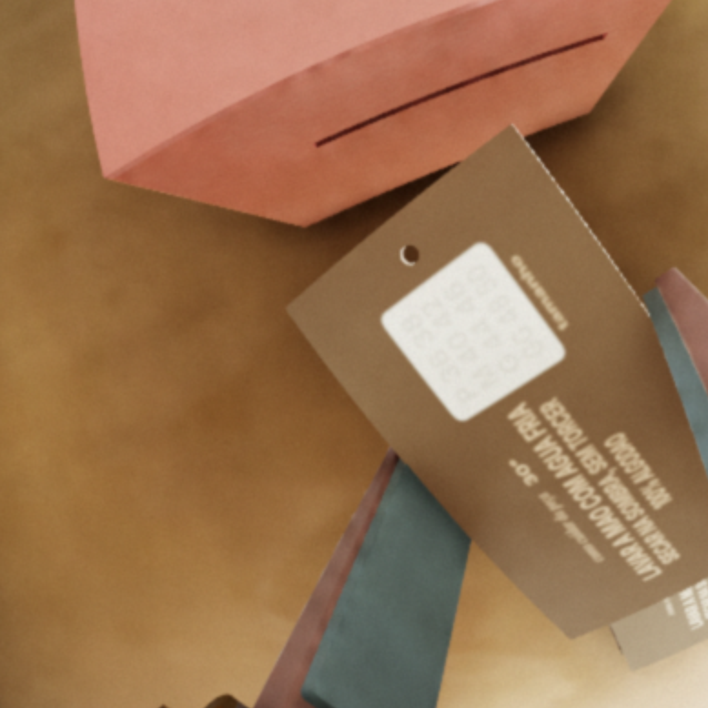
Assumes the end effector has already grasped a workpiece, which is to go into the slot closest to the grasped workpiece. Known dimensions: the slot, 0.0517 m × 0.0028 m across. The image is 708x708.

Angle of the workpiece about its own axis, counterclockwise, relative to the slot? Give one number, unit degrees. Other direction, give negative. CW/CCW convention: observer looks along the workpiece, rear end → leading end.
+16
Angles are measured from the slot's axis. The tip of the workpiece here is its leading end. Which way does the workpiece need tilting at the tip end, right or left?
Right
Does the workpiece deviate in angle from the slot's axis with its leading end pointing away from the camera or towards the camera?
towards
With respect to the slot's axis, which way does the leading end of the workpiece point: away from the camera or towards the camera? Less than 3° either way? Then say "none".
none
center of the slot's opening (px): (461, 84)
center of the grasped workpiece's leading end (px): (386, 221)
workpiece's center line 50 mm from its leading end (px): (569, 462)
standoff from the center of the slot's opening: 16 mm
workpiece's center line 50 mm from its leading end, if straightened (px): (507, 500)
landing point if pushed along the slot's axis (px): (352, 130)
